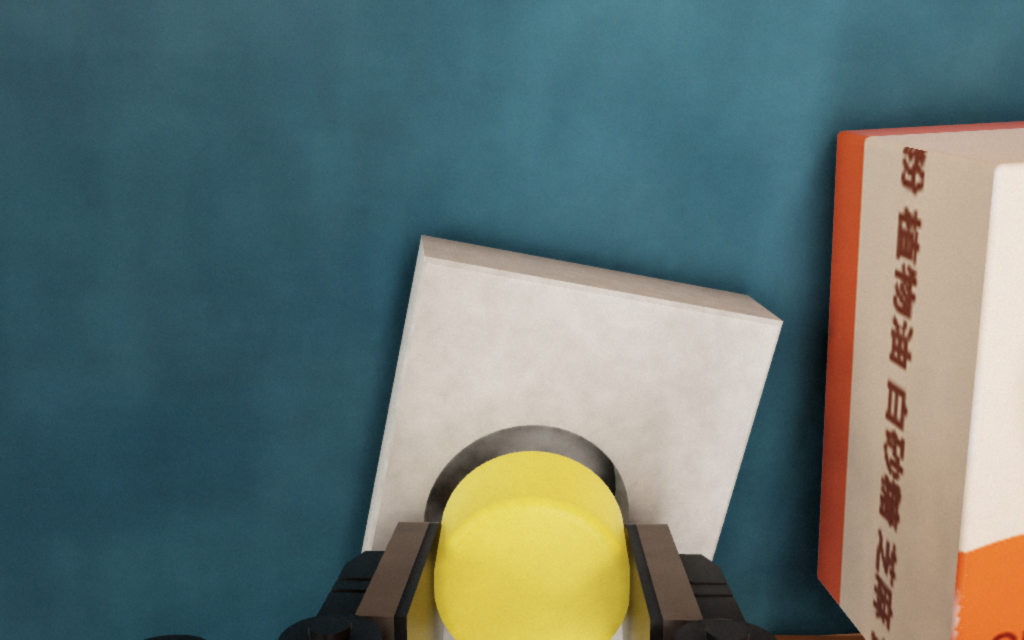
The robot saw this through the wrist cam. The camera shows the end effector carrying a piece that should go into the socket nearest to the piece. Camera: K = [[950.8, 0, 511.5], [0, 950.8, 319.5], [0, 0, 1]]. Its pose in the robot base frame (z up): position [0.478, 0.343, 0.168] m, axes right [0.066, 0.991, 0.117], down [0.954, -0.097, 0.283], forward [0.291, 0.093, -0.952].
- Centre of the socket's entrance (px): [527, 521]
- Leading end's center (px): [532, 534]
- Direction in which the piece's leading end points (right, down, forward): [0.02, -0.29, 0.96]
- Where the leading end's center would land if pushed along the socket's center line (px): [529, 524]
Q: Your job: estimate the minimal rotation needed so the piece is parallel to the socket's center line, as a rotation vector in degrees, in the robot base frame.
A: [-8, 0, 0]
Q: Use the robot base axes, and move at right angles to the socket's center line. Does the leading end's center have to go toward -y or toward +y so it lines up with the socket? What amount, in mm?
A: 0.3 mm -y
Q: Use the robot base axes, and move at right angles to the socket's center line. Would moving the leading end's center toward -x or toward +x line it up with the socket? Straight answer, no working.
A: -x
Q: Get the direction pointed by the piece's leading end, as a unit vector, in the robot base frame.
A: [0.01, 0.14, -0.99]
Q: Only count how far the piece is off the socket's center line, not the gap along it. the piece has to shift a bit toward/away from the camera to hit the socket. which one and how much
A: toward, 0.7 mm
